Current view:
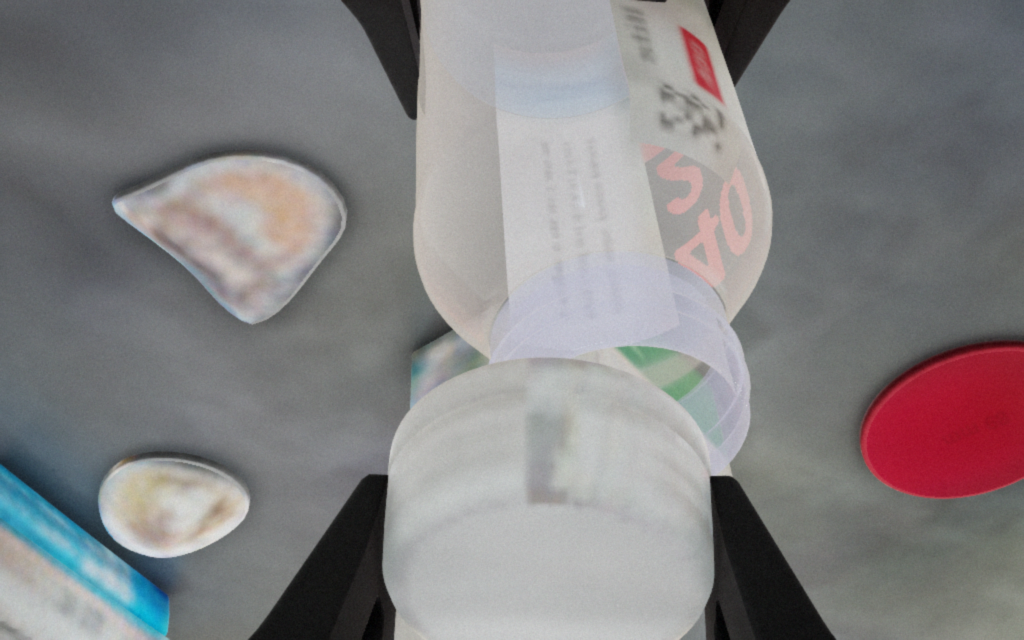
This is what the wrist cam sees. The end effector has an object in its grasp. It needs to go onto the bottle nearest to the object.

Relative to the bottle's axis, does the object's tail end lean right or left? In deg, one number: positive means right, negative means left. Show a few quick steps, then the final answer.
Leading end at (549, 465)
20 mm back along its center line: (546, 593)
If it were straight, that would be at (560, 594)
The difference has a component of 13.1 px left
At about 8.37 px/mm, that's 13.1 / 8.37 = 1.6 mm
Its tail end leans asin(1.6 / 20) = 5° that way, so its leading end points right
Answer: -5
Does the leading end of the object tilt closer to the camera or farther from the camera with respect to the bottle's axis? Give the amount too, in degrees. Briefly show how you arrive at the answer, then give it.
Leading end at (549, 465)
20 mm back along its center line: (546, 593)
If it were straight, that would be at (560, 594)
The difference has a component of 2.5 px closer to the camera
At about 4.8 px/mm, that's 2.5 / 4.8 = 0.5 mm
Its tail end leans asin(0.5 / 20) = 1° that way, so its leading end points farther from the camera
Answer: 1° farther
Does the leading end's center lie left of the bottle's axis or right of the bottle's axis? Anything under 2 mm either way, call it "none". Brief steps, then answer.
Leading end at (549, 465), bottle at (622, 433)
Gap along the axis ≈ 5.0 mm
Pushed straight on, it lands at (546, 437)
Its miss has a component of 75.5 px left
Scale that way ≈ 7.4 px/mm
Offset = 75.5 / 7.4 = 10.2 mm
Answer: left
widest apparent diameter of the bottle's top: 257 px
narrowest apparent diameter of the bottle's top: 170 px
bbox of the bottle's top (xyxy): [493, 340, 751, 513]
